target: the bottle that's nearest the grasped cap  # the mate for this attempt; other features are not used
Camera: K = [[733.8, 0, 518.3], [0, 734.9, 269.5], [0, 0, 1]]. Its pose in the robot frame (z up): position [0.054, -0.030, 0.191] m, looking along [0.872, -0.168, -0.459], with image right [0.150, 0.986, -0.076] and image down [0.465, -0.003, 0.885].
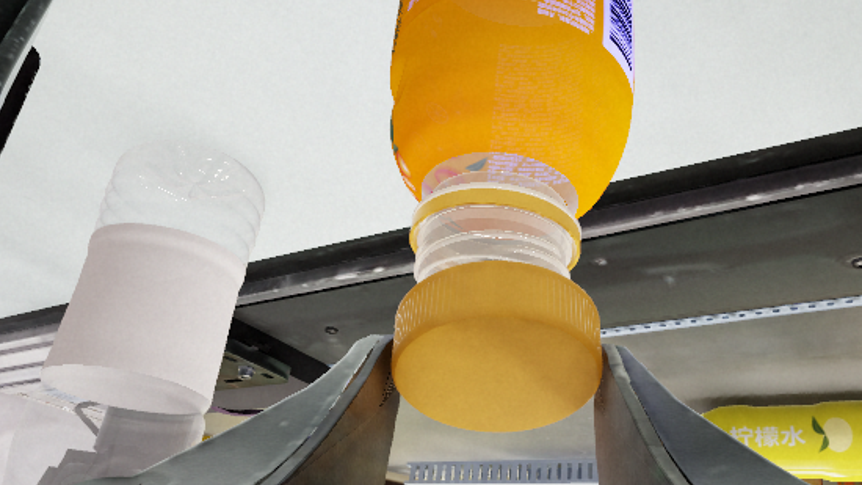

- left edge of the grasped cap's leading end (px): (395, 324)
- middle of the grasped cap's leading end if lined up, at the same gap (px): (483, 359)
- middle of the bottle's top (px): (490, 291)
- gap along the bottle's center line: 16 mm
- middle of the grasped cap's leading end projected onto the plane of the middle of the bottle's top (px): (504, 256)

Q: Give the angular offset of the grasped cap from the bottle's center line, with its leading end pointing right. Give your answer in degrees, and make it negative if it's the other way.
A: -3
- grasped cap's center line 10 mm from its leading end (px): (497, 372)
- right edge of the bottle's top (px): (564, 298)

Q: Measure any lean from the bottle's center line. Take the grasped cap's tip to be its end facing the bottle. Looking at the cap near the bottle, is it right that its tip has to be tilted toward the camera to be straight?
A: Yes

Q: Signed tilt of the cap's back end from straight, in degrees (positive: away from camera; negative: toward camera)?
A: -15°

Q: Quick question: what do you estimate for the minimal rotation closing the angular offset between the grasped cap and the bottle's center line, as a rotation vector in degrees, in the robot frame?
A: [7, 14, 0]

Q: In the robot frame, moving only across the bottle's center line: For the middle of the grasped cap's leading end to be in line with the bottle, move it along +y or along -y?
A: -y

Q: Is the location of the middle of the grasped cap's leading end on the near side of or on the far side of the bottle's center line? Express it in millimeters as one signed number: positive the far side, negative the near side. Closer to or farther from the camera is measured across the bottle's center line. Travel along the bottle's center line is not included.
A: -17

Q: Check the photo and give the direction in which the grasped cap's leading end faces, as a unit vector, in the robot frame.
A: [0.25, -0.12, -0.96]
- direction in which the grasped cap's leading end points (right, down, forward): [-0.01, -0.74, 0.68]
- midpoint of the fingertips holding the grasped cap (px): (498, 335)

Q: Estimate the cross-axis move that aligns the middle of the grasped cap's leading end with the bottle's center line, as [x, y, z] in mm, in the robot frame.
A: [16.4, -6.1, 0.0]
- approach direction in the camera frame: [0.08, -0.89, 0.46]

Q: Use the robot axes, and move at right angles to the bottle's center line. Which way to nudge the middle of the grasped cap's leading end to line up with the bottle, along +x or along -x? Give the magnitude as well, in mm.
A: +x, 16 mm
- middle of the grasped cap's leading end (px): (497, 329)
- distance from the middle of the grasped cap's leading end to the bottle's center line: 17 mm
